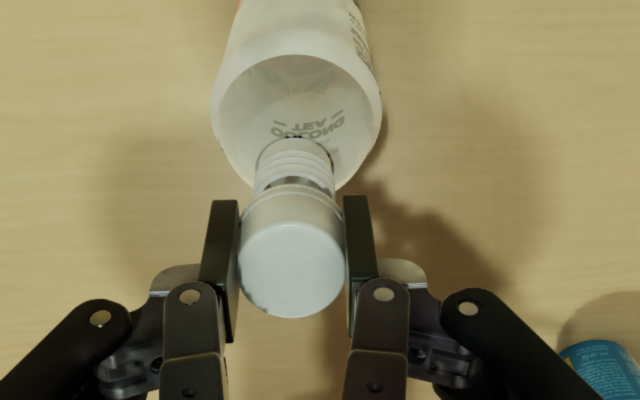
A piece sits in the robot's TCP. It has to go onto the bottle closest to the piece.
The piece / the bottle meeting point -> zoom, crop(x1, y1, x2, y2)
crop(180, 150, 370, 340)
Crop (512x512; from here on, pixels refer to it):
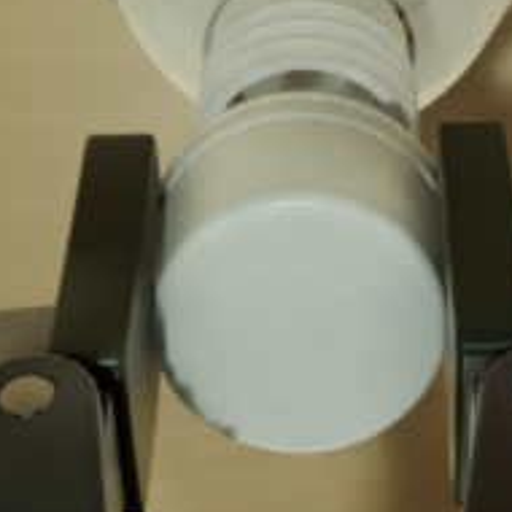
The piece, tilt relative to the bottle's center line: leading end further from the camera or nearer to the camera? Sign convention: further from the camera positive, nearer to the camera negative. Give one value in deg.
+11.4
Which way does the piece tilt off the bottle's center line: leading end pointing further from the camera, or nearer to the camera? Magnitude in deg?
further, 11.4°
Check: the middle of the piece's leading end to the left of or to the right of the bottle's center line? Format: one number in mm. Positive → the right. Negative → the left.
0
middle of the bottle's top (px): (306, 148)
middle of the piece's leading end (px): (303, 227)
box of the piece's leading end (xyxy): [154, 88, 451, 357]
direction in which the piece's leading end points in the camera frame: [-0.02, -0.39, 0.92]
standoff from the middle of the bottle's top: 15 mm
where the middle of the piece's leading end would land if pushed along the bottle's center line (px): (305, 148)
